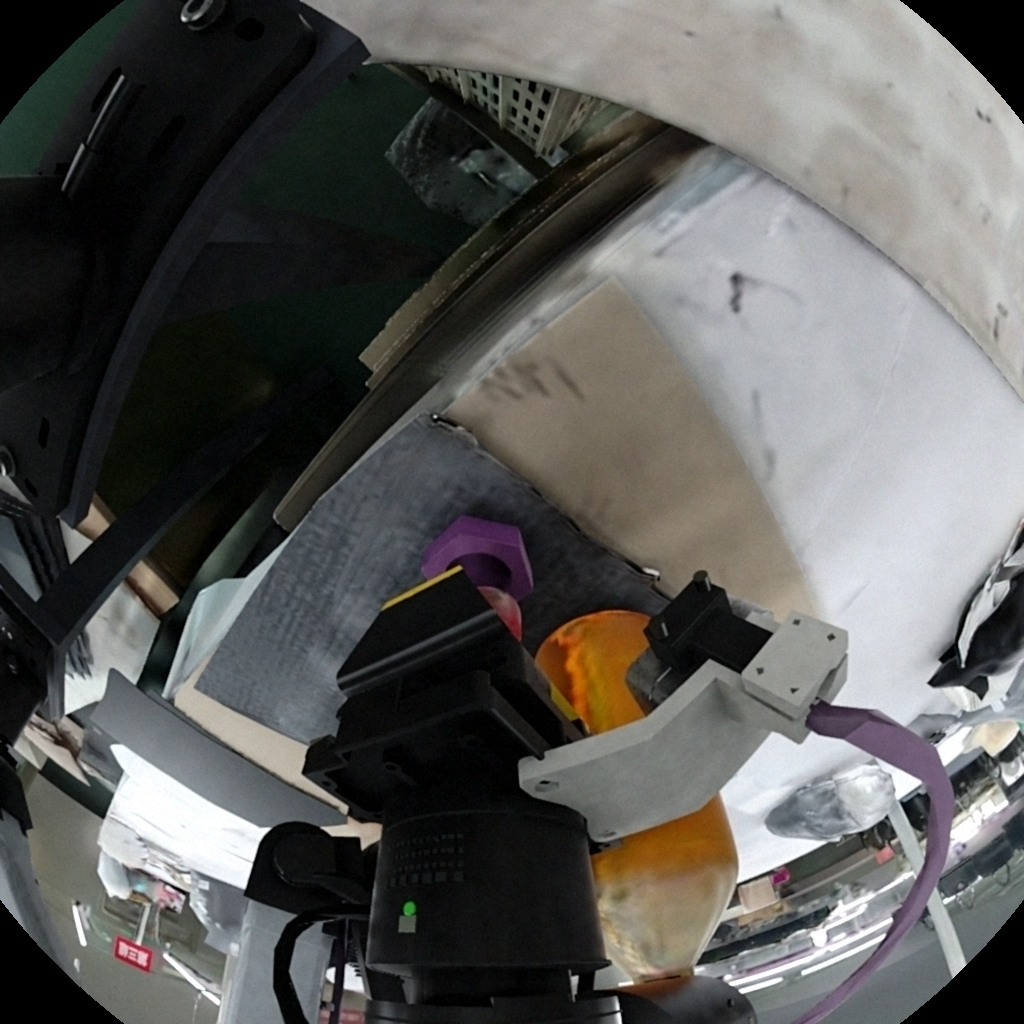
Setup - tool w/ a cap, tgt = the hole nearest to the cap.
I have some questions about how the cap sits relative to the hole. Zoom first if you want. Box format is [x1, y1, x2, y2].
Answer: [440, 520, 570, 650]
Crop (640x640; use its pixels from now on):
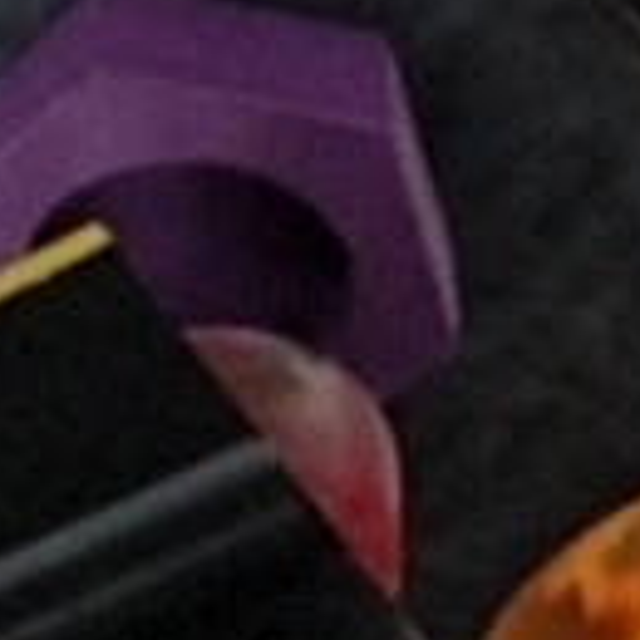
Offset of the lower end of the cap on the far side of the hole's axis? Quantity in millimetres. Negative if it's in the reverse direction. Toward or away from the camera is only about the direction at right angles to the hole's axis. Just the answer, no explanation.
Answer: -0.6
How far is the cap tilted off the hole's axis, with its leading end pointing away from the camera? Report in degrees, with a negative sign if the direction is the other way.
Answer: 6
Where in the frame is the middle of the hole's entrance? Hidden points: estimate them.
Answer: (187,296)
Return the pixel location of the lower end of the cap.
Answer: (219,463)
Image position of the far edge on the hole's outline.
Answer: (183,420)
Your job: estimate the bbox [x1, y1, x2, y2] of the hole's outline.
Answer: [19, 160, 356, 419]
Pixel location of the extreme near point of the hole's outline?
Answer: (192,160)
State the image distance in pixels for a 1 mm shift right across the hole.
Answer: 9.9
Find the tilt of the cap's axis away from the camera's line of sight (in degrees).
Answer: 38°
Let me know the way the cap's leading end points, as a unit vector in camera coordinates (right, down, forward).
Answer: [-0.03, -0.42, 0.91]
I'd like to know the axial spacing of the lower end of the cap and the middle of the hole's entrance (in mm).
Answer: 24.7 mm
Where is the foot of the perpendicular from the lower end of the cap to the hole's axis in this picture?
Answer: (178,466)
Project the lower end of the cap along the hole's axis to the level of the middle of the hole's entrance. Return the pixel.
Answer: (224,294)
